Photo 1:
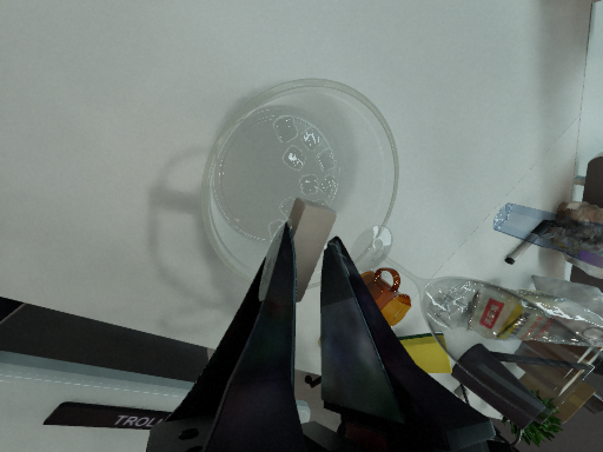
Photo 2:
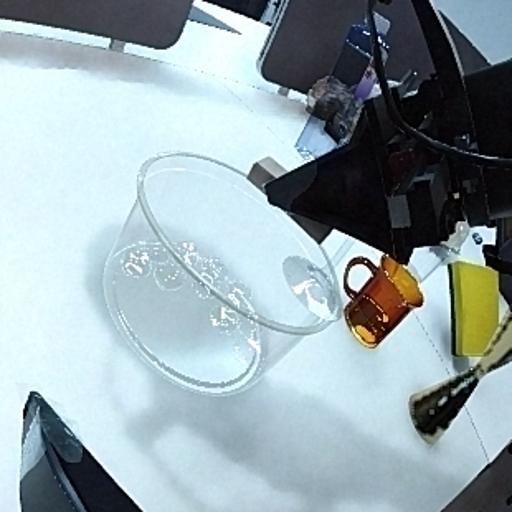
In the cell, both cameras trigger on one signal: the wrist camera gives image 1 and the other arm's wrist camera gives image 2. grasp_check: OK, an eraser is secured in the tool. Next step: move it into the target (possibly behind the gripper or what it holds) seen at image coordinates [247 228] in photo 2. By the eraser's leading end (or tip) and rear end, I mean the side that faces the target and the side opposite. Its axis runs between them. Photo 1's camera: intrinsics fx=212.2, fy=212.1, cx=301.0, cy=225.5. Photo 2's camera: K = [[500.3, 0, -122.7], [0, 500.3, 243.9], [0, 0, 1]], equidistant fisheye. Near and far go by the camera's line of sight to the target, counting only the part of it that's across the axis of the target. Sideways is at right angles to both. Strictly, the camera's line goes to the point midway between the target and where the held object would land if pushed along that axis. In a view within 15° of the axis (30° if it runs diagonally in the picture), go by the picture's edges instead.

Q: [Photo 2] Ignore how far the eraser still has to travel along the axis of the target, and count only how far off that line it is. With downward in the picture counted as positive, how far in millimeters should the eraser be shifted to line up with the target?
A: -12.7 mm

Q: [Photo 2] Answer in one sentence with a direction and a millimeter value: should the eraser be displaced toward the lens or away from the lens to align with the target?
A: It should be displaced 31.5 mm away from the lens.

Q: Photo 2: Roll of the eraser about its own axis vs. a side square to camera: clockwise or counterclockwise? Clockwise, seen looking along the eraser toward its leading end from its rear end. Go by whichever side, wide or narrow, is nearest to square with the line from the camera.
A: Clockwise

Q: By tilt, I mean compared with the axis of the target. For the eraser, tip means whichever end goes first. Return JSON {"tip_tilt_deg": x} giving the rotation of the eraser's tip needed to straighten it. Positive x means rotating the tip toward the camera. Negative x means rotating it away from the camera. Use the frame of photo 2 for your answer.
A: {"tip_tilt_deg": 4}

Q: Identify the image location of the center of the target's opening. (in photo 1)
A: (317, 205)

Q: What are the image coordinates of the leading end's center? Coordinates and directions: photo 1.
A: (295, 248)

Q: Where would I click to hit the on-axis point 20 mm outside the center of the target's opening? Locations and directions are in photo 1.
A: (331, 214)

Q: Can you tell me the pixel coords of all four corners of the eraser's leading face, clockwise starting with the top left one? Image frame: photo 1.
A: (296, 196), (329, 206), (295, 291), (263, 288)

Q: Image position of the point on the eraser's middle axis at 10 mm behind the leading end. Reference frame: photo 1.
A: (302, 257)

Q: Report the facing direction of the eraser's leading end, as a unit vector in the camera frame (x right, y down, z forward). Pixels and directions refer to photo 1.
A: [-0.34, -0.36, 0.87]

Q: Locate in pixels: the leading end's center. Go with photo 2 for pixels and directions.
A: (289, 205)

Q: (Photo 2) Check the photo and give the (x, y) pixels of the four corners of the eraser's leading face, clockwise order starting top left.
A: (245, 177), (259, 170), (330, 234), (319, 245)

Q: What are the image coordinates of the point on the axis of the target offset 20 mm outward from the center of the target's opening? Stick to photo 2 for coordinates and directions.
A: (264, 202)

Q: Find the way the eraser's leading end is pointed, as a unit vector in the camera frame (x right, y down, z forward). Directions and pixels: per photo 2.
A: [-0.02, 0.70, 0.72]

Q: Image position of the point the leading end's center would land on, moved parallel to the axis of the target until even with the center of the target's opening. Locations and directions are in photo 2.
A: (249, 262)

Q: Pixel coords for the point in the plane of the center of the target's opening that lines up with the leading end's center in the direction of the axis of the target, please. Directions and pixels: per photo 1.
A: (273, 219)

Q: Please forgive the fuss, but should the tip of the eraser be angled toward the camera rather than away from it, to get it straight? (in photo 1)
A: Yes
